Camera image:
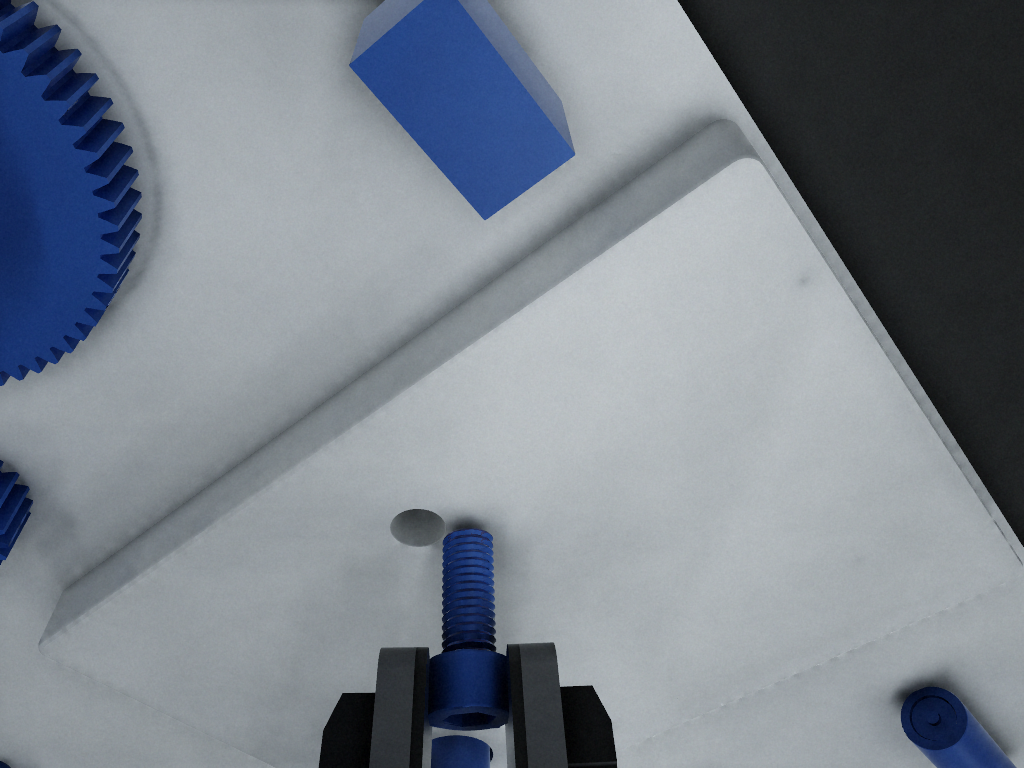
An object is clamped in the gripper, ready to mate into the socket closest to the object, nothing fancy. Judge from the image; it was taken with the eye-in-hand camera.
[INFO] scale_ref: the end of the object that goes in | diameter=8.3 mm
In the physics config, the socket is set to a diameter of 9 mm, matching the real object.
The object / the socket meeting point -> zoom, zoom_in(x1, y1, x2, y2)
zoom_in(350, 470, 620, 740)
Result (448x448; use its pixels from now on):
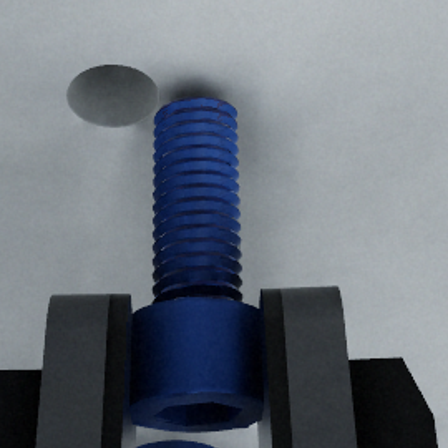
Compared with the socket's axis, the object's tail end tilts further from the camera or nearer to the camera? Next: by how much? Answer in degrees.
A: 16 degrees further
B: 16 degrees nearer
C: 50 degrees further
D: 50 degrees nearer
A
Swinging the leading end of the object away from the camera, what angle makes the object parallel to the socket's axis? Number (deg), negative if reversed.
16
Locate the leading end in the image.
[195, 112]
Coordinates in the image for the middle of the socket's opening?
[112, 97]
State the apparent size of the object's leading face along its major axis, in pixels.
84
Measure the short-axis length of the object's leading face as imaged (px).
37
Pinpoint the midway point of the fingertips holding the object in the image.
[197, 414]
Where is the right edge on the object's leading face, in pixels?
[237, 113]
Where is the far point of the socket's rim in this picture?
[112, 128]
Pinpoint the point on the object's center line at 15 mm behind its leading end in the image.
[195, 260]
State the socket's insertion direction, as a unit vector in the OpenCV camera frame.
[-0.05, -0.61, 0.79]
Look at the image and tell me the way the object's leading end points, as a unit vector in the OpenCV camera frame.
[-0.03, -0.80, 0.59]
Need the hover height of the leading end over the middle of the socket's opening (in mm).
2.3
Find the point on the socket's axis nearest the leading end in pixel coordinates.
[111, 115]
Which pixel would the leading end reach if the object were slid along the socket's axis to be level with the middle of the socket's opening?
[195, 95]
